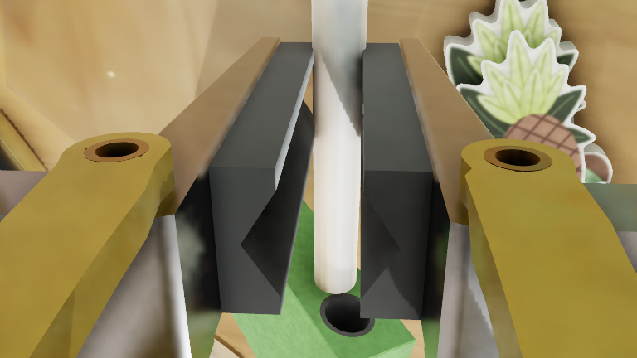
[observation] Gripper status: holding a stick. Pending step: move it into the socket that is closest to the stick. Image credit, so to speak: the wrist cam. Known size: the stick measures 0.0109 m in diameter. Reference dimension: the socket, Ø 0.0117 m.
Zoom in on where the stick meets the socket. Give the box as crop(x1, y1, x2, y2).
crop(250, 128, 480, 358)
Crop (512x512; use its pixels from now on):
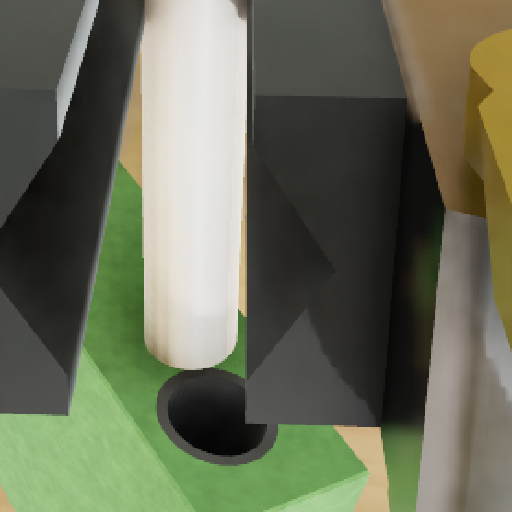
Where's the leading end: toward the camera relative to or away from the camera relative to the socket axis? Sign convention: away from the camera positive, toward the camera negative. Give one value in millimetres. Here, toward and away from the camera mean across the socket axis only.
8.4
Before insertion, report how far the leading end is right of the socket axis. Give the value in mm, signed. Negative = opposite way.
-5.7
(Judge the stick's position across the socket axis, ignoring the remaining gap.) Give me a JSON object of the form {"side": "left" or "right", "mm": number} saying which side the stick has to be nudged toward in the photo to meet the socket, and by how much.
{"side": "right", "mm": 5.7}
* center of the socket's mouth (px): (217, 414)
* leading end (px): (190, 340)
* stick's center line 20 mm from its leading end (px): (192, 208)
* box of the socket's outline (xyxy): [167, 376, 267, 455]
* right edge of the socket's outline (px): (266, 431)
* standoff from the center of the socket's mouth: 1.6 mm
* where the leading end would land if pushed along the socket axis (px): (187, 349)
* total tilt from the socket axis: 12 degrees
